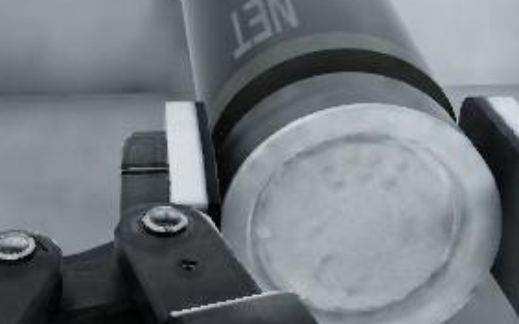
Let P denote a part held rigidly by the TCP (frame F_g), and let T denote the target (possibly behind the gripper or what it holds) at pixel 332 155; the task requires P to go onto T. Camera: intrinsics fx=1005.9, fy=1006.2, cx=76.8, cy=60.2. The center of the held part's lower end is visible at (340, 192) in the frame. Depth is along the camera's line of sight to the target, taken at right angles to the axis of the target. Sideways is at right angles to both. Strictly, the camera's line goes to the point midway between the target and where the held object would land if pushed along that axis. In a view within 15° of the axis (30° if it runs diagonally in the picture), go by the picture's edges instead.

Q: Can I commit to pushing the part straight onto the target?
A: No. Swing the part's back end 3° left and 9° to the far side, pivoting on its leading end. Shift the part 1 mm right. Then push it straight on.
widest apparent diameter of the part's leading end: 264 px
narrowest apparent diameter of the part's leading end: 227 px
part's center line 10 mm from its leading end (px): (354, 225)
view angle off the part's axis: 31°
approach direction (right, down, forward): [0.03, -0.51, 0.86]
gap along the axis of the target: 9 mm
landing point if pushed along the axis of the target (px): (329, 158)
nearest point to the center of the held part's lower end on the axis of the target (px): (343, 190)
